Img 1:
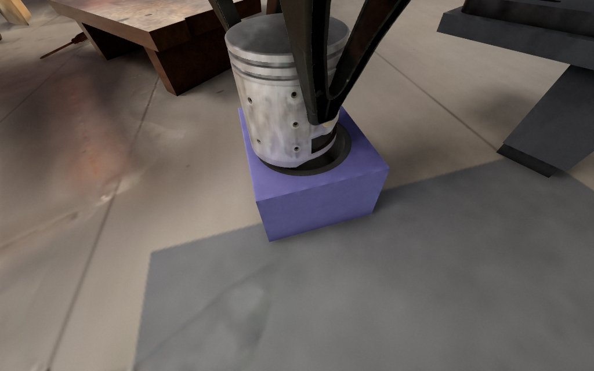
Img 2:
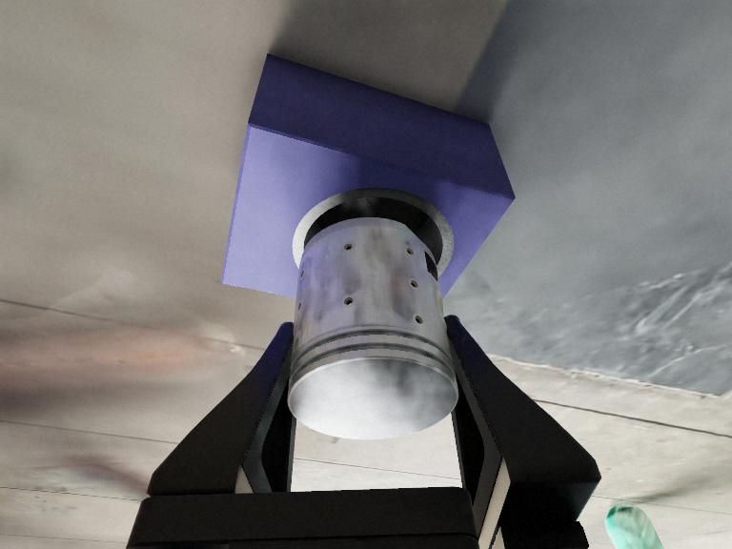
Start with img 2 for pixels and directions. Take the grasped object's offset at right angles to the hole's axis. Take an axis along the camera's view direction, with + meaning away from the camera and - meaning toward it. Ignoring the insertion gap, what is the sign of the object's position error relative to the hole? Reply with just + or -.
+

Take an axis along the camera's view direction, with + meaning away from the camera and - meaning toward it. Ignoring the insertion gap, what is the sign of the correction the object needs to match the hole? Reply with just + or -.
-

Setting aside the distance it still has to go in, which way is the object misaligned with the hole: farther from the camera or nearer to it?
Farther

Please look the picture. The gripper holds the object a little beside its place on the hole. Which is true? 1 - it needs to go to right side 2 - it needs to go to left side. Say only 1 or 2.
1
